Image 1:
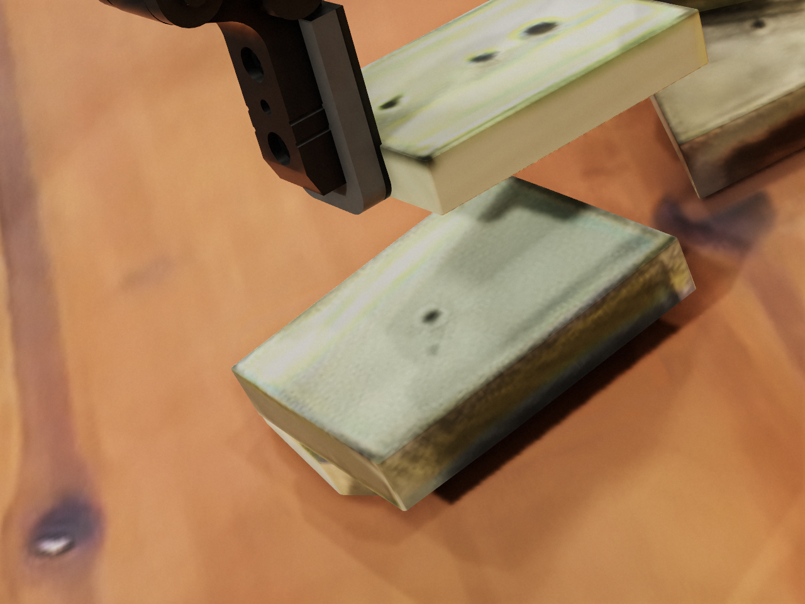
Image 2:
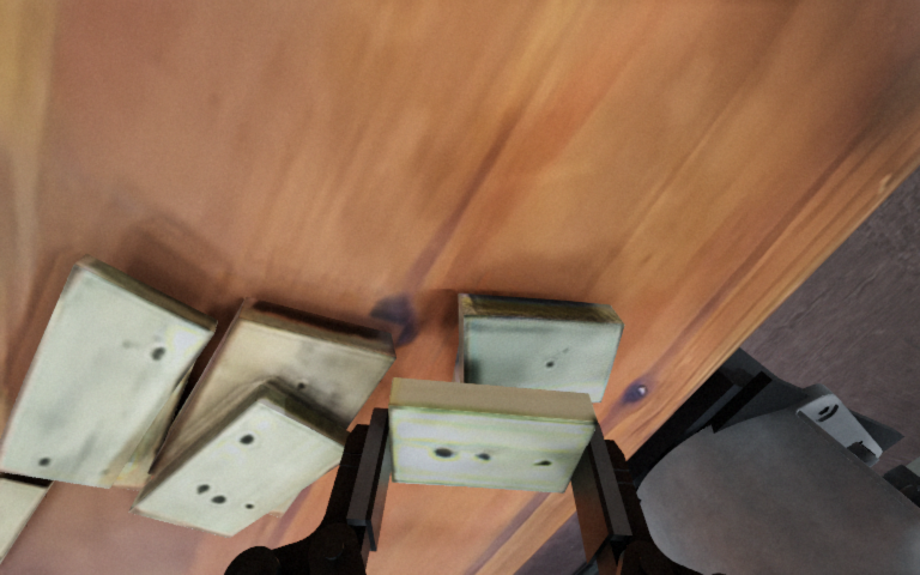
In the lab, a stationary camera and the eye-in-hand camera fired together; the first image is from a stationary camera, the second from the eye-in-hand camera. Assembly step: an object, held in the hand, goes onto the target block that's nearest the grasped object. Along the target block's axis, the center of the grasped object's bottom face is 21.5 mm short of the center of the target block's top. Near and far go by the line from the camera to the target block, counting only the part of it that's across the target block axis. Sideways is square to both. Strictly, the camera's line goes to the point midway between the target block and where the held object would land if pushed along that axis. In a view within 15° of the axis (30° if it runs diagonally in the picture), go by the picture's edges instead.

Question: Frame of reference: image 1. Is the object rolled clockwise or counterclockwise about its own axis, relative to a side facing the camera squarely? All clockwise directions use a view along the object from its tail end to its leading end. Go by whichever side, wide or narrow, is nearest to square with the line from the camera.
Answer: counterclockwise

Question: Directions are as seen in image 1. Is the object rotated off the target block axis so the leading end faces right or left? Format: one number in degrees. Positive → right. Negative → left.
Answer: -8

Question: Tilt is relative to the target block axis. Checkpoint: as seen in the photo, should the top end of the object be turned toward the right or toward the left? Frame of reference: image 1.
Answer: left

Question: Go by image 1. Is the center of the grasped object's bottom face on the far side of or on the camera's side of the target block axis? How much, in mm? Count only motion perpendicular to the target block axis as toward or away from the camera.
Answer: far side, 19.4 mm

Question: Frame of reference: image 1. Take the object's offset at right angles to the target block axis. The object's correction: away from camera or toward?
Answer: Toward the camera.

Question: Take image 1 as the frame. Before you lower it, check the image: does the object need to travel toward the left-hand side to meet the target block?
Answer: Yes

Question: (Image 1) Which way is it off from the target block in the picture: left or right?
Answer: Right

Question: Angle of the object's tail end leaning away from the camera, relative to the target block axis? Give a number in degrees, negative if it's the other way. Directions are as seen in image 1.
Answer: 12

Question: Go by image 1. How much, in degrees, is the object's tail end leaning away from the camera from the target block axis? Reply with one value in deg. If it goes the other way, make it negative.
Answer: 12
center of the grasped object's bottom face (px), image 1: [500, 111]
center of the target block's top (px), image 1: [447, 304]
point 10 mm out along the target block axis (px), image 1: [429, 267]
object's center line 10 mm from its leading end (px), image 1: [489, 63]
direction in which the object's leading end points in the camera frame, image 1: [0.25, 0.84, 0.49]
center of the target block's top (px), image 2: [541, 364]
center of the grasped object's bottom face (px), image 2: [483, 425]
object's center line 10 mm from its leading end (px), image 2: [483, 452]
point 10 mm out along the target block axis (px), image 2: [551, 381]
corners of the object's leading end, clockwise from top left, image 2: [390, 376], [591, 390], [558, 465], [394, 454]
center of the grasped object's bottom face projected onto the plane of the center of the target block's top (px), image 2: [469, 383]
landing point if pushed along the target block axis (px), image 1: [534, 194]
